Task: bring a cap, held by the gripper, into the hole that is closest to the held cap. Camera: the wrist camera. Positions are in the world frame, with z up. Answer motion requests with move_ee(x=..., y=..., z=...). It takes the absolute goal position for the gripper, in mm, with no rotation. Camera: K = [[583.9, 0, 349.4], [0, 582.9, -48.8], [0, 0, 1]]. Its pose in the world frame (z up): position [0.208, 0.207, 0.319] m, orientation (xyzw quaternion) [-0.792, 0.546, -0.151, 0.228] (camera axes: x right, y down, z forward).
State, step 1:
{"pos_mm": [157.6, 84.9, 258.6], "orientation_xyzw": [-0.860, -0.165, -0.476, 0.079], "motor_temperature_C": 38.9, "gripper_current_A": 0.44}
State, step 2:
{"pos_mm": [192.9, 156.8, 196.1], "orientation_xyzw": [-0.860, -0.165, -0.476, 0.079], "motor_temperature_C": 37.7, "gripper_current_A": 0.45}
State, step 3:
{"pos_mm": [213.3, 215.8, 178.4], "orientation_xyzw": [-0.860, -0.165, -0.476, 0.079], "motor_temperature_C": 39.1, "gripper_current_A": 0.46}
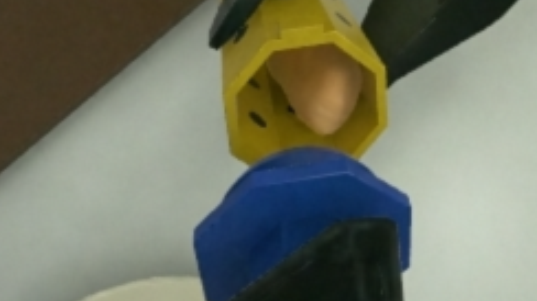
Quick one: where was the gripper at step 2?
[192.9, 156.8, 196.1]

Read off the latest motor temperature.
39.1 C

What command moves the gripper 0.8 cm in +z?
move_ee(x=213.3, y=215.8, z=186.4)
